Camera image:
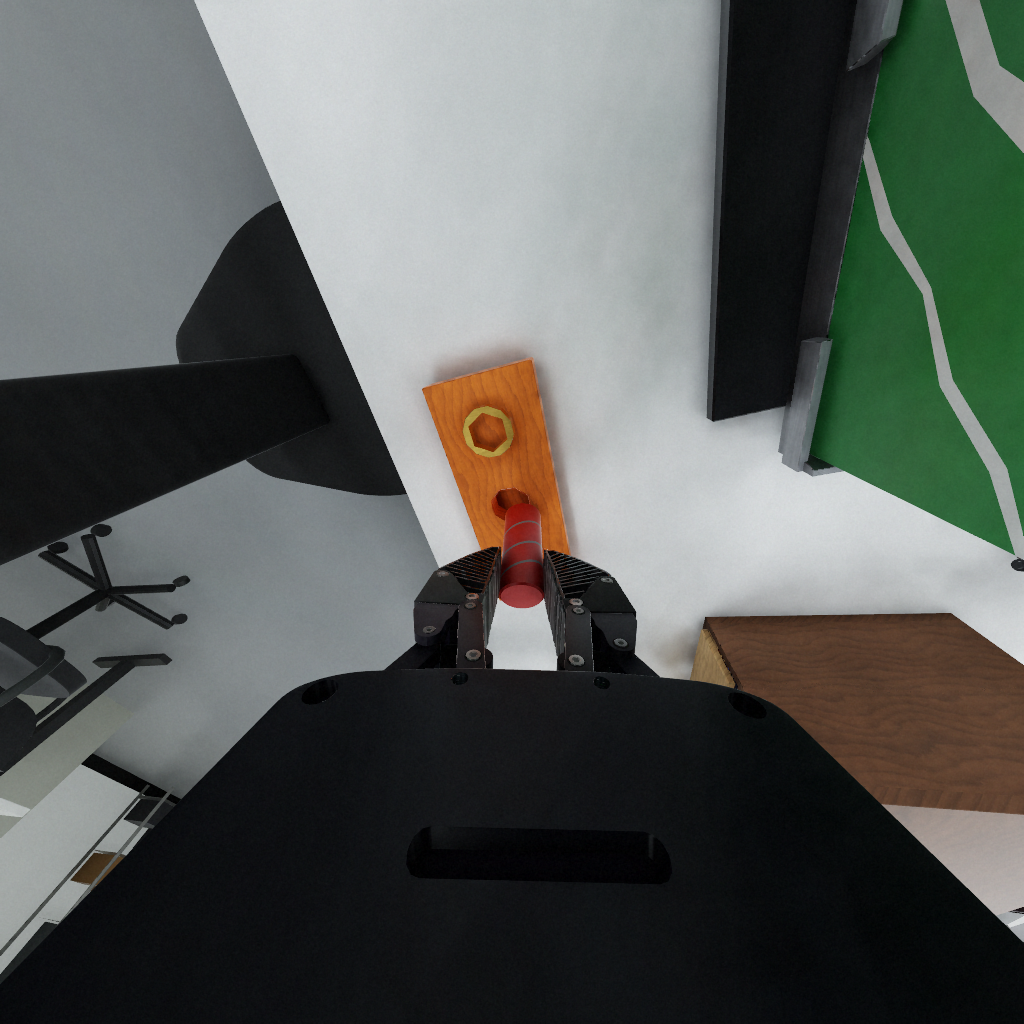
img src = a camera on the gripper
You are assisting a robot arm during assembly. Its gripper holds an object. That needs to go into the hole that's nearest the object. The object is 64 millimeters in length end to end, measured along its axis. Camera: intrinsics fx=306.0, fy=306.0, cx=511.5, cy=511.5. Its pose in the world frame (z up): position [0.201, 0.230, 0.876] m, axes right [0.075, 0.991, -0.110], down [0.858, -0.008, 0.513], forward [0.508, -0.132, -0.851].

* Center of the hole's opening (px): [511, 505]
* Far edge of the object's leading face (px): [520, 528]
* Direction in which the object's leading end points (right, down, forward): [0.04, -0.66, 0.75]
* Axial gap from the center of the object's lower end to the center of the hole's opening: 5 mm
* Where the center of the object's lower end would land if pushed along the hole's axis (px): [523, 512]
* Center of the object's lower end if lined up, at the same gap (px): [510, 509]
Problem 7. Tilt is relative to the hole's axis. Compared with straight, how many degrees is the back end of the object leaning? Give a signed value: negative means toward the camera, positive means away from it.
+9.8°
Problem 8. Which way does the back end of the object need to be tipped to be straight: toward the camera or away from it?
The back end needs to be tipped toward the camera.
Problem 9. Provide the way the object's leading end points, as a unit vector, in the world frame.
[-0.19, -0.06, -0.98]
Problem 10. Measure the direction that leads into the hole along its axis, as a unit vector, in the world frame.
[0.00, 0.00, -1.00]
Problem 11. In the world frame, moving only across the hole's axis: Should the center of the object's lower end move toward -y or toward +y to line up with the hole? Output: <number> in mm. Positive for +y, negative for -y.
-8
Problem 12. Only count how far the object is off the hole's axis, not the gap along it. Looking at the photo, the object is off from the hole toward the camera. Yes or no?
No
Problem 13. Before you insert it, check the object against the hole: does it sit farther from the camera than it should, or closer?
Farther
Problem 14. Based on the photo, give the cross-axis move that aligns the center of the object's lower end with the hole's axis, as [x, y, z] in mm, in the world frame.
[-5.3, -8.4, 0.0]
